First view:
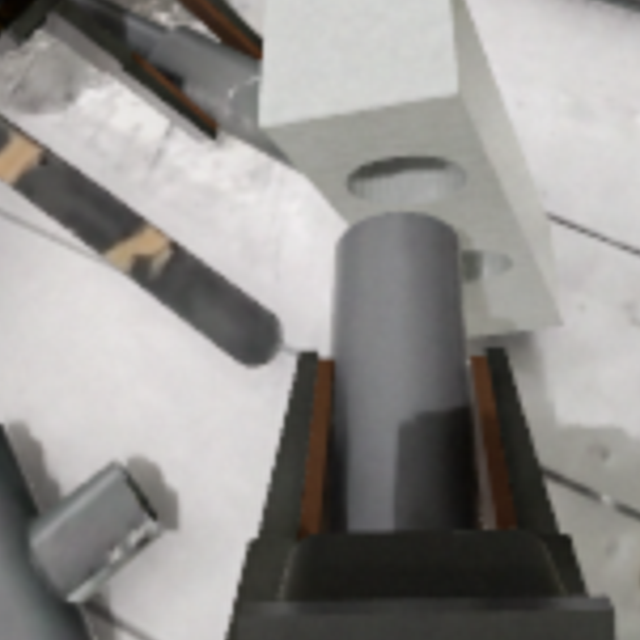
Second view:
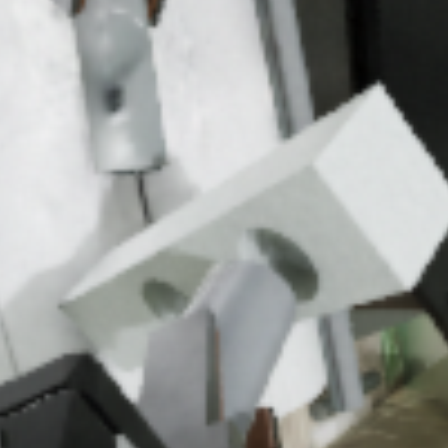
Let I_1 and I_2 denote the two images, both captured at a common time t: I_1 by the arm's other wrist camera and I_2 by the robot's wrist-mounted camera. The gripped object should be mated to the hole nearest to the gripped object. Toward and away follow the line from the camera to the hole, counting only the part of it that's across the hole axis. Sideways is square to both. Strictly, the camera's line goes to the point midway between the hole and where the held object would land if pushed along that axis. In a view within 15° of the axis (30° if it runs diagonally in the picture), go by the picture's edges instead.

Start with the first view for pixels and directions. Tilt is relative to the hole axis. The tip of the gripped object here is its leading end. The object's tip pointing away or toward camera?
away

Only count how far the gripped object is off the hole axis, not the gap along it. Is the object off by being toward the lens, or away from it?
Toward the lens, 3.2 mm.

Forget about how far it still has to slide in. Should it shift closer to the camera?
No

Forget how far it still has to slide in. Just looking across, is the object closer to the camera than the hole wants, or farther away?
closer

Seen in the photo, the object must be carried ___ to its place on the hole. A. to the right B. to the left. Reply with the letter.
A

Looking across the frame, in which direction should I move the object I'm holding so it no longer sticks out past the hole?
To the right.
